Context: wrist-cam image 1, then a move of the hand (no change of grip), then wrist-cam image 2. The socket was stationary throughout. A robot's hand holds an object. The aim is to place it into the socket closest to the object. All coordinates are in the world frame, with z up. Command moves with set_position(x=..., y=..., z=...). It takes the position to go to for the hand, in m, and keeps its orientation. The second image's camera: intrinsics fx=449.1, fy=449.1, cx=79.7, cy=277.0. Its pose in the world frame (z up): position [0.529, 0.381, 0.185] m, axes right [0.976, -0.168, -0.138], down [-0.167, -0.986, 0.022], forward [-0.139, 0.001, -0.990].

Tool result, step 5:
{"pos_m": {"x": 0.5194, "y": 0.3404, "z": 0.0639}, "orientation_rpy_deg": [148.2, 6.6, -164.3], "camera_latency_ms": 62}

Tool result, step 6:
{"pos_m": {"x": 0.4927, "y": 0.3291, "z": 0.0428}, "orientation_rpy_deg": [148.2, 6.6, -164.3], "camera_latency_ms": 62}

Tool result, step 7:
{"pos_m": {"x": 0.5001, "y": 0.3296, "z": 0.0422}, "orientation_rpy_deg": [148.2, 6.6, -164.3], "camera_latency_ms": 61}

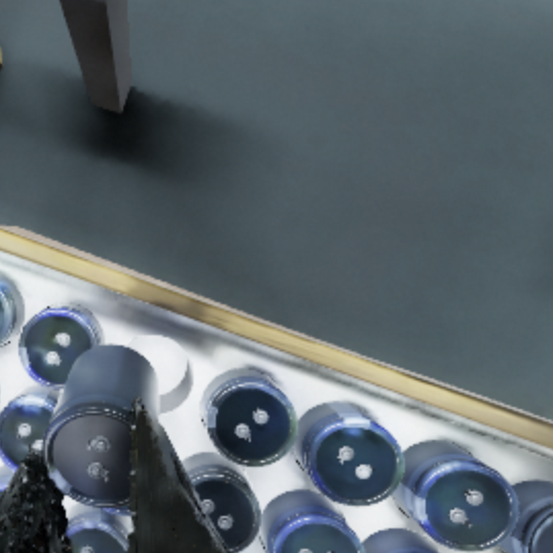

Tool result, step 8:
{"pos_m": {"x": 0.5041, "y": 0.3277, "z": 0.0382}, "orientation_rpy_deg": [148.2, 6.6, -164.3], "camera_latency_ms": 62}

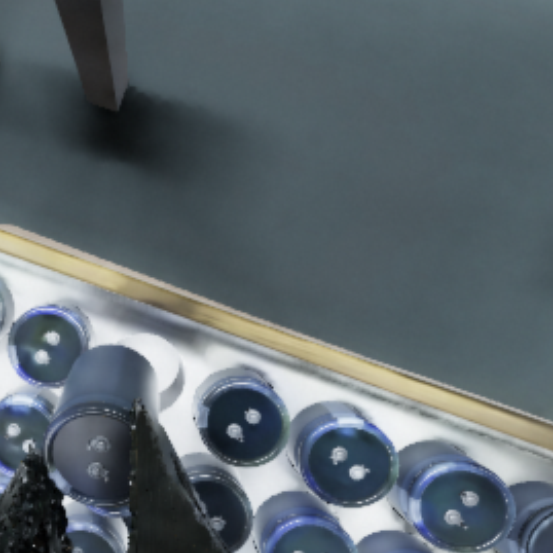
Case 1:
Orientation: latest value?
[148.2, 6.6, -164.3]

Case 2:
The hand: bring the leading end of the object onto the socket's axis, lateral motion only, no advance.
set_position(x=0.5167, y=0.3238, z=0.0382)

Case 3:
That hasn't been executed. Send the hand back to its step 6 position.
set_position(x=0.4927, y=0.3291, z=0.0428)

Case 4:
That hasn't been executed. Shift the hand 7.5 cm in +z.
set_position(x=0.5041, y=0.3277, z=0.1132)
